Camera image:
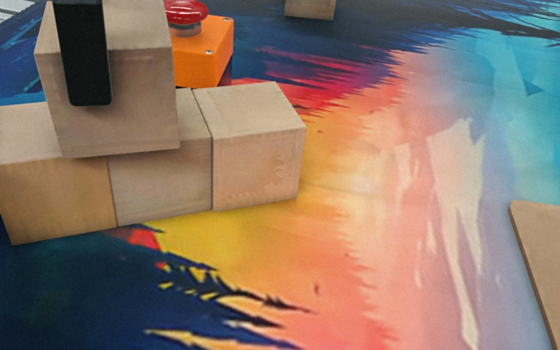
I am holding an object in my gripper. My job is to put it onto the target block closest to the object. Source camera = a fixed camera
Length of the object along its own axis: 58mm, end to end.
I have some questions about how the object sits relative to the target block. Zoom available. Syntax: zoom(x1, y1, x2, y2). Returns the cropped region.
zoom(0, 0, 310, 310)
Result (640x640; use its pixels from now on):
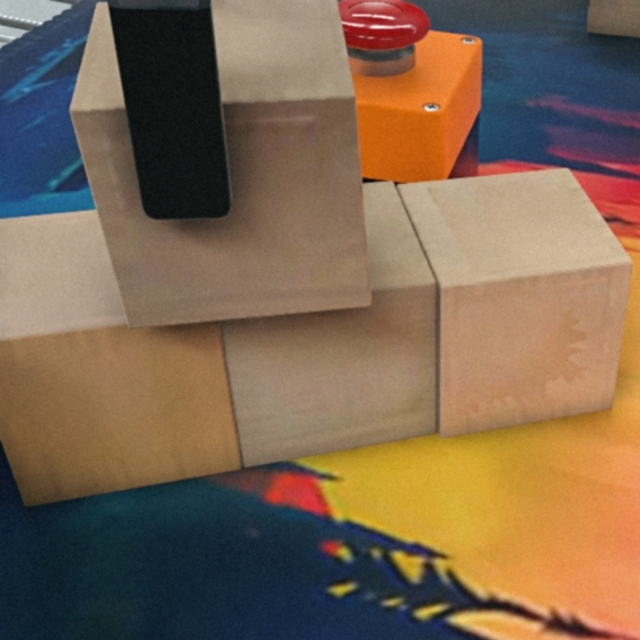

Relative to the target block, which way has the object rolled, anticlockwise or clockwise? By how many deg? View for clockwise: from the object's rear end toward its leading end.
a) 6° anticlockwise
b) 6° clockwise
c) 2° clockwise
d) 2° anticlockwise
b

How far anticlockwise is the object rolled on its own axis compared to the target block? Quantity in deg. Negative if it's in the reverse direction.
-6

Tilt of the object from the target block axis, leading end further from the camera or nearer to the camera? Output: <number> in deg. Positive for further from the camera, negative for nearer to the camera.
+1

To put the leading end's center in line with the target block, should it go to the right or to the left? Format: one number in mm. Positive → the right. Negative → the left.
+17.1

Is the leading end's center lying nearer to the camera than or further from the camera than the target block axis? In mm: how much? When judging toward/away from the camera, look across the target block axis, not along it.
nearer, 16.0 mm

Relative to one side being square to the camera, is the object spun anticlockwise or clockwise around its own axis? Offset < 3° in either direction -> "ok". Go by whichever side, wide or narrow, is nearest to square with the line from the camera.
clockwise

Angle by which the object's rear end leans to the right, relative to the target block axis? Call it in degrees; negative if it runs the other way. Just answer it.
-1

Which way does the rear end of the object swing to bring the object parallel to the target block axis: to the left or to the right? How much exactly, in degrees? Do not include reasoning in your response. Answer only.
right, 1°
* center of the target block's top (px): [314, 238]
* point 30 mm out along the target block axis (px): [305, 144]
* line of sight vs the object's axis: 56°
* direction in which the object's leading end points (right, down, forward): [-0.07, 0.76, 0.64]
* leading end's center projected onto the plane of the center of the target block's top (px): [254, 274]
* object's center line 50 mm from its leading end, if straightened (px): [228, 77]
